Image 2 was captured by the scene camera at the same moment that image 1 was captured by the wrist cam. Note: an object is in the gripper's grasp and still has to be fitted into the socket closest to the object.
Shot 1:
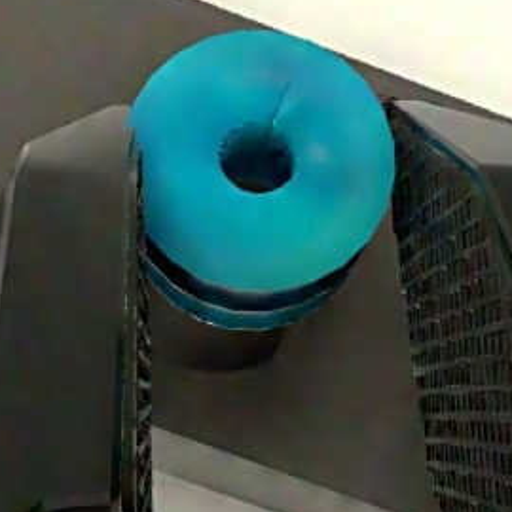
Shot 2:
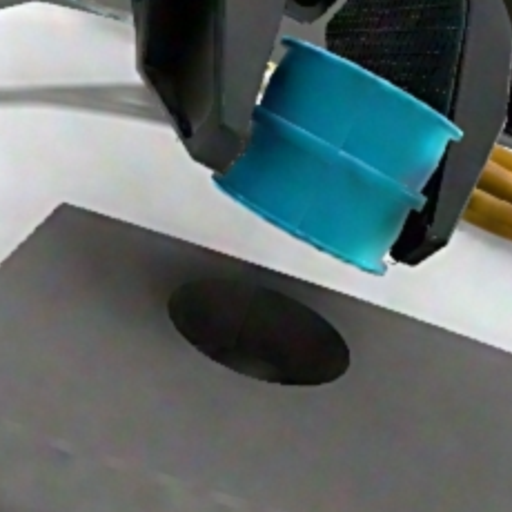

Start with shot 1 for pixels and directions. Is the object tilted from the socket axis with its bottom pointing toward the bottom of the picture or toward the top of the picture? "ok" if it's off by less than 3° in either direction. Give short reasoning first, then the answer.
Bottom at (246, 213)
10 mm back along its center line: (253, 179)
If it were straight, that would be at (279, 166)
The difference has a component of 14.6 px toward the bottom of the picture
At about 11.34 px/mm, that's 14.6 / 11.34 = 1.3 mm
Its top leans asin(1.3 / 10) = 7° that way, so its bottom points toward the top of the picture
Final answer: Up
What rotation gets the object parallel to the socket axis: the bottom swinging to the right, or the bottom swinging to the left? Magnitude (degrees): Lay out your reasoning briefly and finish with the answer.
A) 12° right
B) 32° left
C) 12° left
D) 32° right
Bottom at (246, 213)
10 mm back along its center line: (253, 179)
If it were straight, that would be at (279, 166)
The difference has a component of 25.7 px to the left
At about 12.06 px/mm, that's 25.7 / 12.06 = 2.1 mm
Its top leans asin(2.1 / 10) = 12° that way, so its bottom points to the right
Final answer: C
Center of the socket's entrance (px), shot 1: (211, 263)
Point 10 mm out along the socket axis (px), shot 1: (238, 225)
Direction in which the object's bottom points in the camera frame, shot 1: [0.00, 0.35, 0.94]
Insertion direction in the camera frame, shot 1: [-0.22, 0.45, 0.86]
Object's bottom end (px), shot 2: (298, 224)
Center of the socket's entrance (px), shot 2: (260, 327)
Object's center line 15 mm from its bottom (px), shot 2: (367, 96)
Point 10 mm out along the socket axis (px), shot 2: (290, 247)
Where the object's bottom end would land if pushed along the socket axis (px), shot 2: (260, 327)
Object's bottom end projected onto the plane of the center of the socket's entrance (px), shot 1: (211, 263)
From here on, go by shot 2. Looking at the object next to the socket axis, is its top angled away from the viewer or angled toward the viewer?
Away
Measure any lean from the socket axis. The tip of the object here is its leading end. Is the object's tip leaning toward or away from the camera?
It's leaning toward the camera.
